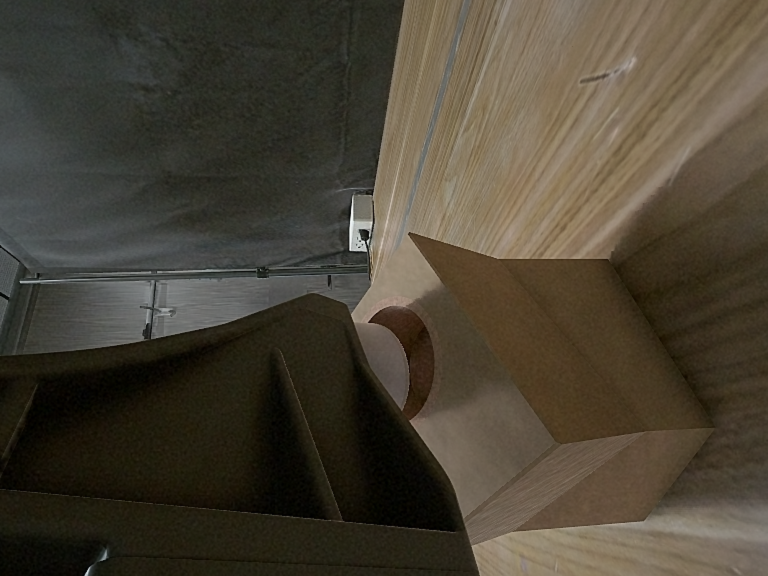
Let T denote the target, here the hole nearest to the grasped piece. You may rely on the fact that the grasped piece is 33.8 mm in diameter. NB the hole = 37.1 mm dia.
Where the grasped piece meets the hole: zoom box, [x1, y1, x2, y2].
[260, 250, 500, 490]
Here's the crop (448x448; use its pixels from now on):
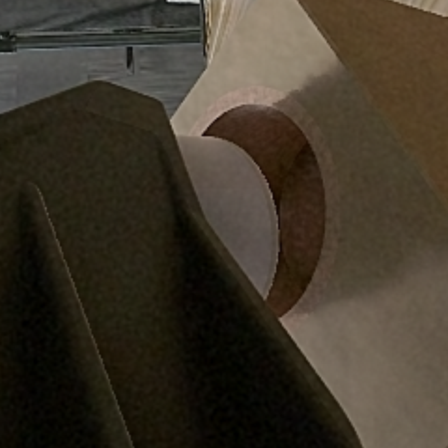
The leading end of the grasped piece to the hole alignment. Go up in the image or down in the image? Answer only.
Up
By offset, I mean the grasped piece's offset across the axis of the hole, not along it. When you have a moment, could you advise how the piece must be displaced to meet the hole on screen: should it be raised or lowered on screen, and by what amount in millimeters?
Raised, 4 mm
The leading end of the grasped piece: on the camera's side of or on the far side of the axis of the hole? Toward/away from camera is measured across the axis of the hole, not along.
Far side
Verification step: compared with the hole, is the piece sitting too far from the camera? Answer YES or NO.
YES
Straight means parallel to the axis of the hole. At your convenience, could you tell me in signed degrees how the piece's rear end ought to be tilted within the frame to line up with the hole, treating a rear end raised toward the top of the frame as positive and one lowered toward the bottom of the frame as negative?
+3°
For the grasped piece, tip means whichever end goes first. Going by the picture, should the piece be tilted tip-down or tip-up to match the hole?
tip-down
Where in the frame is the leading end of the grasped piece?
[210, 235]
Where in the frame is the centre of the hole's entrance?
[244, 213]
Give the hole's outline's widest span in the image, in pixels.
224 px
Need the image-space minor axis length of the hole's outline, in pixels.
148 px
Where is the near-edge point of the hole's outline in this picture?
[325, 214]
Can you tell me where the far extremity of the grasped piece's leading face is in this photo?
[150, 232]
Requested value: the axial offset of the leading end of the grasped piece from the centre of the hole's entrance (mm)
2 mm
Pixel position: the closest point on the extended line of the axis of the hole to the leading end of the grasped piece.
[236, 212]
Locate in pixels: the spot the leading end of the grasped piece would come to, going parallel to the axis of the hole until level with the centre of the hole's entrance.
[218, 235]
